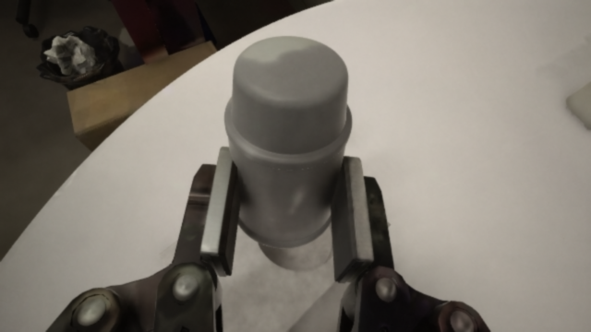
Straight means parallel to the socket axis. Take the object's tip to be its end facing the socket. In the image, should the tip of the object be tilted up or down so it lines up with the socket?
up

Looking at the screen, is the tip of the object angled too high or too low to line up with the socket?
Too low

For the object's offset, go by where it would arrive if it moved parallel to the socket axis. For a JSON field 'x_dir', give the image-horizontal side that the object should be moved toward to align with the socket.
right

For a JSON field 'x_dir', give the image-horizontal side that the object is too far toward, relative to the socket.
left
